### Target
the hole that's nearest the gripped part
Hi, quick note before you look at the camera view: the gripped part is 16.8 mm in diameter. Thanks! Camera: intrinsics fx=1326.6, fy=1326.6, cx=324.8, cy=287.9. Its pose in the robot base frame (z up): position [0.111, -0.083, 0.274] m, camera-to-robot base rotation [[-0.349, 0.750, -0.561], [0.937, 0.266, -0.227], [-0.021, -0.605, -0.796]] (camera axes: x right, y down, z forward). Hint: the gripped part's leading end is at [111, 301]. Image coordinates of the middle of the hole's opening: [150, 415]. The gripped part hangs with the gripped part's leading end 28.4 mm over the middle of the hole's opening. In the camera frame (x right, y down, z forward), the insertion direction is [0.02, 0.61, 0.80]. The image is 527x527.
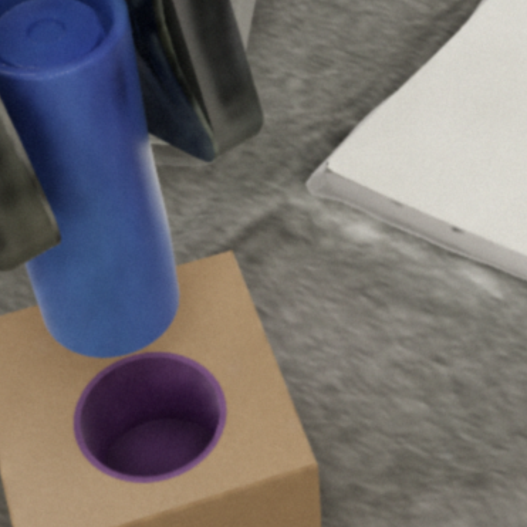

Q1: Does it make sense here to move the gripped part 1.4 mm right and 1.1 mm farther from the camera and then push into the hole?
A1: Yes. It's already straight, so go ahead.
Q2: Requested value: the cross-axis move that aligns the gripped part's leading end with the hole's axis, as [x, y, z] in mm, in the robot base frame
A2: [-1.7, 0.4, 0.0]
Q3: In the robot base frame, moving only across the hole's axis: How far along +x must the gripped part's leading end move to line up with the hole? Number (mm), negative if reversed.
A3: -1.7
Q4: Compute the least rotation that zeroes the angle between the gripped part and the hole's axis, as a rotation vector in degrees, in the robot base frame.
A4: [0, 0, 0]
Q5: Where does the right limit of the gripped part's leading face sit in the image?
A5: [178, 285]
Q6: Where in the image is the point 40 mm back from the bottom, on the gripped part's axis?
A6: [52, 55]
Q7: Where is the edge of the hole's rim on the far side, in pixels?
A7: [136, 359]
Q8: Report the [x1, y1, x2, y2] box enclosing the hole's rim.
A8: [80, 357, 219, 476]
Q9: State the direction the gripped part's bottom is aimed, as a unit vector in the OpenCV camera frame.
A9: [0.01, 0.61, 0.80]
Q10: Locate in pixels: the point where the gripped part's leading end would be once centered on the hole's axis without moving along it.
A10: [120, 291]
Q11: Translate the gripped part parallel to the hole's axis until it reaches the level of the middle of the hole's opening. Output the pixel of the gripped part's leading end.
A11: [141, 424]
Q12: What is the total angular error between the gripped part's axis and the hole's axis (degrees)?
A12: 0 degrees
